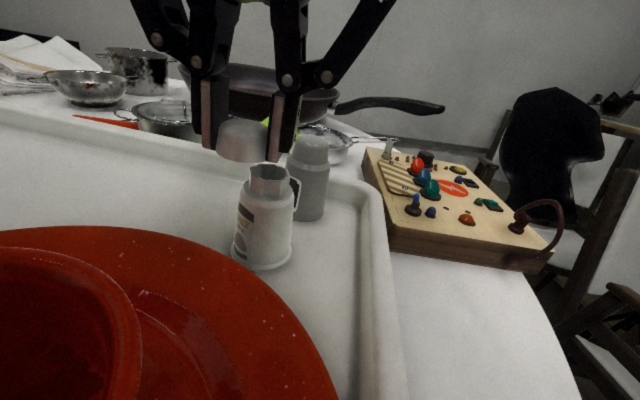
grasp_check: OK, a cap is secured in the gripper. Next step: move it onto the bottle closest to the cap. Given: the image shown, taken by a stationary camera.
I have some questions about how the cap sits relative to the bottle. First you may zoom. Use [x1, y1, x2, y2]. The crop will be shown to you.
[110, 30, 300, 220]
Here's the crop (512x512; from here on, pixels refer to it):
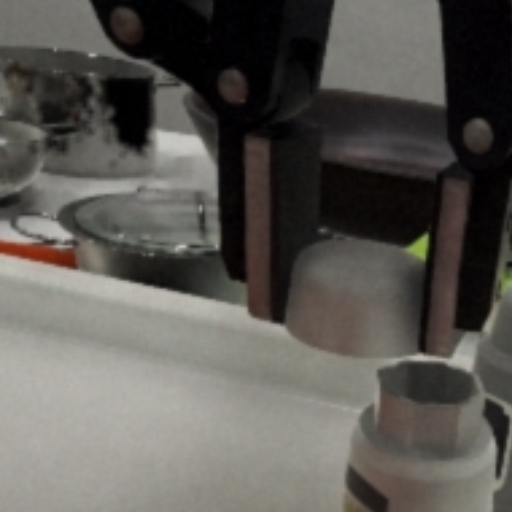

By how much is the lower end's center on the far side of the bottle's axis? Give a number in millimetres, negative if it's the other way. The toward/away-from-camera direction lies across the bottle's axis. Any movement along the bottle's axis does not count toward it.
-6

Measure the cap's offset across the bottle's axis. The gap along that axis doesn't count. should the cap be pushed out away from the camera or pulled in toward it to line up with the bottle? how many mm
pushed out away from the camera, 6 mm

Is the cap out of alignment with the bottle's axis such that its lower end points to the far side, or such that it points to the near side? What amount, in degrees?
Near side, 1.3°

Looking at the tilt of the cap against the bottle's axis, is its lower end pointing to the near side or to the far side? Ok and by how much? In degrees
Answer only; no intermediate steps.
Near side, 1.3°

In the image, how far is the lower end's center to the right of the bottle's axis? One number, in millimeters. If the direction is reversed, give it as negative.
-16

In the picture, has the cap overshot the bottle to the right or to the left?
It has overshot to the left.
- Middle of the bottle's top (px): (431, 382)
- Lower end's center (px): (363, 328)
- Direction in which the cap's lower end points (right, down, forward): [-0.19, 0.86, 0.48]
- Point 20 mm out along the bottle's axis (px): (440, 302)
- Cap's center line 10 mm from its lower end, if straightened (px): (365, 284)
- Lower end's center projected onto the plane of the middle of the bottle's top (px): (360, 387)
